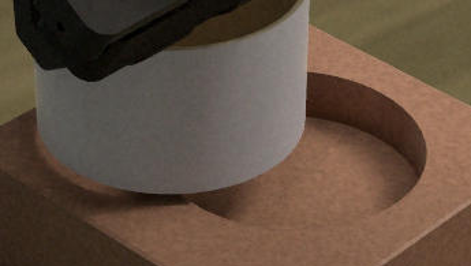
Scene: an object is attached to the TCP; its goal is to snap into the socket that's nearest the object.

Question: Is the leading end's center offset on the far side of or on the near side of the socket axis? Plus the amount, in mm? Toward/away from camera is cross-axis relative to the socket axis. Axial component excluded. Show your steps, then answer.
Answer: Leading end at (171, 115), socket at (290, 145)
Gap along the axis ≈ 3.2 mm
Pushed straight in, it lands at (171, 124)
Its miss has a component of 19.5 px to the far side
Scale that way ≈ 1.94 px/mm
Offset = 19.5 / 1.94 = 10.1 mm
Answer: 10.1 mm to the far side
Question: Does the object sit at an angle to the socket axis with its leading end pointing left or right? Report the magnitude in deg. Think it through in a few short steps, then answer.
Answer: Leading end at (171, 115)
20 mm back along its center line: (171, 59)
If it were straight, that would be at (171, 59)
The difference has a component of 0.4 px left
At about 3.42 px/mm, that's 0.4 / 3.42 = 0.1 mm
Its top leans asin(0.1 / 20) = 0° that way
Answer: 0°
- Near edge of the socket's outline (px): (292, 229)
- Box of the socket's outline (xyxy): [153, 70, 426, 229]
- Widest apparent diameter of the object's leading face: 268 px
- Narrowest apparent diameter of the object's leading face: 149 px
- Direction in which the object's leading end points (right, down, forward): [-0.04, 0.82, 0.57]
